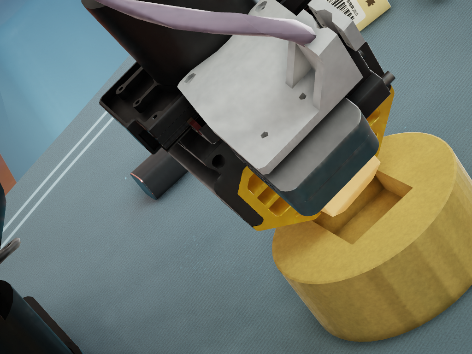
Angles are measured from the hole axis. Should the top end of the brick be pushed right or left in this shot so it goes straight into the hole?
Right.
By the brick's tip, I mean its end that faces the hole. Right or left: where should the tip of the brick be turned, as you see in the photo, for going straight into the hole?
left
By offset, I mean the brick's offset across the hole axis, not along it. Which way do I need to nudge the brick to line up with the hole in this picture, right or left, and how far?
Right, 1 mm
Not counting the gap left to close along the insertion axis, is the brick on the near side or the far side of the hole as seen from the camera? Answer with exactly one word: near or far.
far
